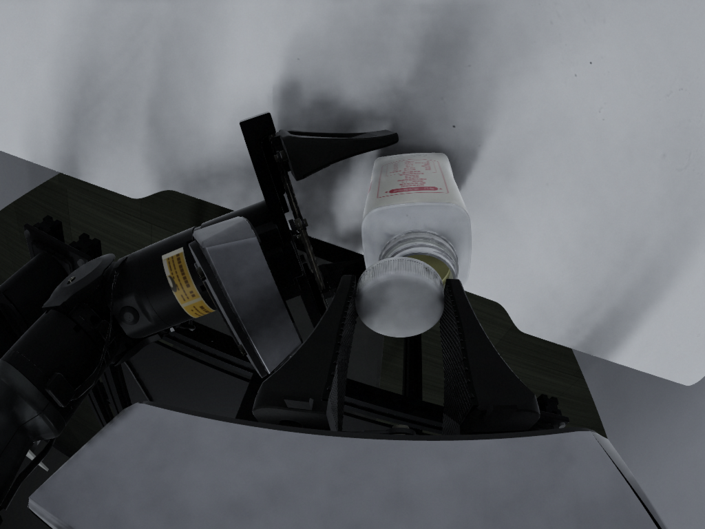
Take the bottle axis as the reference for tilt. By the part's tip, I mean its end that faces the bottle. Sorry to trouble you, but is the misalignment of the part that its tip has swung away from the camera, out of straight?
No
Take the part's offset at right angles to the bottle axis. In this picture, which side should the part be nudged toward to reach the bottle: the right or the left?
It should be nudged toward the right.
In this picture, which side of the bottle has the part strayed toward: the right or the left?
It has strayed toward the left.
